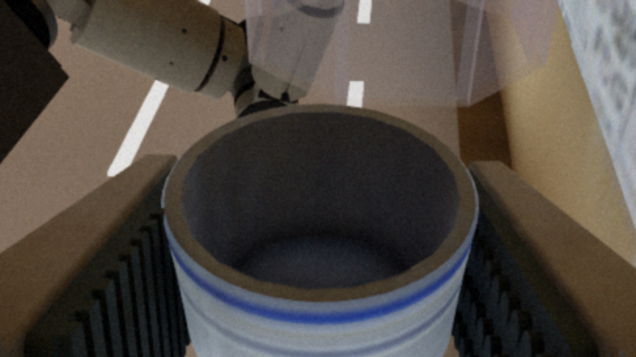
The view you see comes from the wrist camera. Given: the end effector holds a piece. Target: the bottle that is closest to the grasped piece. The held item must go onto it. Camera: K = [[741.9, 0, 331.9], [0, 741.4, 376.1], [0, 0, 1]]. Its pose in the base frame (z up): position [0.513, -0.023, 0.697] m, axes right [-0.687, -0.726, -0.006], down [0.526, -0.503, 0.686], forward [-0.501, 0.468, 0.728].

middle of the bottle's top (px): [395, 39]
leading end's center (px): [320, 190]
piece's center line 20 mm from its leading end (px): [320, 317]
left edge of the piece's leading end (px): [162, 184]
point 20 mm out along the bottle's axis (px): [383, 218]
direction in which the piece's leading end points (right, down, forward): [0.01, -0.62, -0.79]
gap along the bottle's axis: 15 mm
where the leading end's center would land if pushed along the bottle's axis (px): [319, 47]

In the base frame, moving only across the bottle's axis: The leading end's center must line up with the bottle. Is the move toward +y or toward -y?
-y

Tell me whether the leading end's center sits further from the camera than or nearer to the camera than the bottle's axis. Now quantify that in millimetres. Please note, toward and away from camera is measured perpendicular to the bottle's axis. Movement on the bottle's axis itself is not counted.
nearer, 2 mm

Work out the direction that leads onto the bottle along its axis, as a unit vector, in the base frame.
[0.00, 0.00, -1.00]

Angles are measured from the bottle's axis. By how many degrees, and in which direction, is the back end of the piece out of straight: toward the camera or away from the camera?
5°, away from the camera

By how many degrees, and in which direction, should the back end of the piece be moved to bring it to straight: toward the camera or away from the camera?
5°, toward the camera

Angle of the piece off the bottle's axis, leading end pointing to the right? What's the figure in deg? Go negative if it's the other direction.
1

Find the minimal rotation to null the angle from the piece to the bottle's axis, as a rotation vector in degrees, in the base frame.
[4, 3, 0]

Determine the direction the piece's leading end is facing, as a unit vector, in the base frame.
[0.06, -0.07, -1.00]

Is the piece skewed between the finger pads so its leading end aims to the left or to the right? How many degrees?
0°
